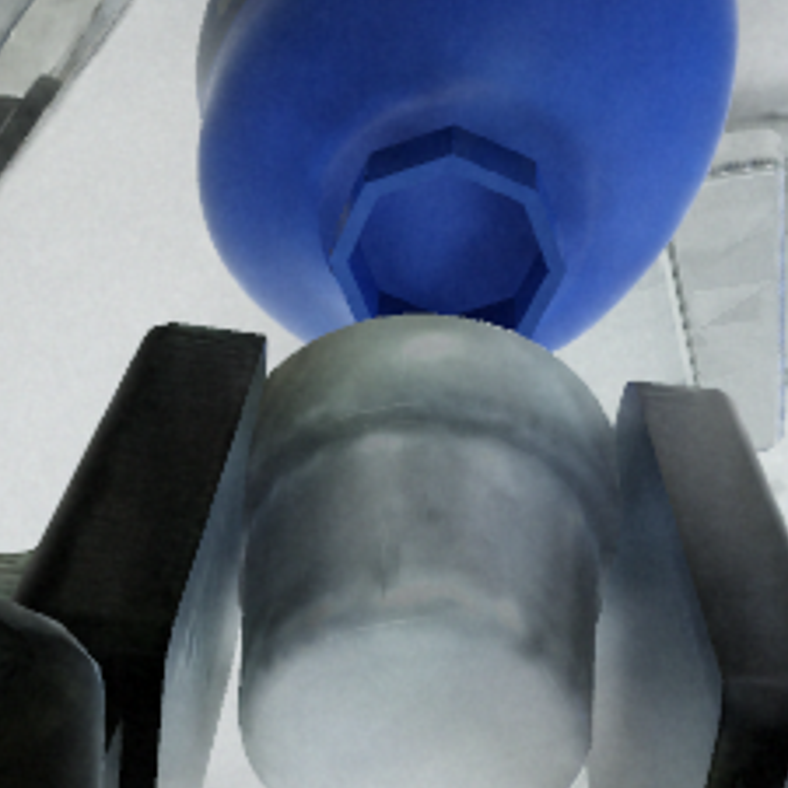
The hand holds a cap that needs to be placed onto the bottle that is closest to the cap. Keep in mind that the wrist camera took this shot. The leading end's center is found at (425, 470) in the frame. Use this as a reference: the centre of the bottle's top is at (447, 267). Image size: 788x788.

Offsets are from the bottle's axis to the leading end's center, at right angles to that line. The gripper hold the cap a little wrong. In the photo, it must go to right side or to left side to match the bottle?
Right side
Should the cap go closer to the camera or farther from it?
Farther
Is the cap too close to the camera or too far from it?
Too close
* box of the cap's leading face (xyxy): [232, 307, 619, 614]
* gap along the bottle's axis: 0.037 m
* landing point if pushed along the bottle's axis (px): (441, 226)
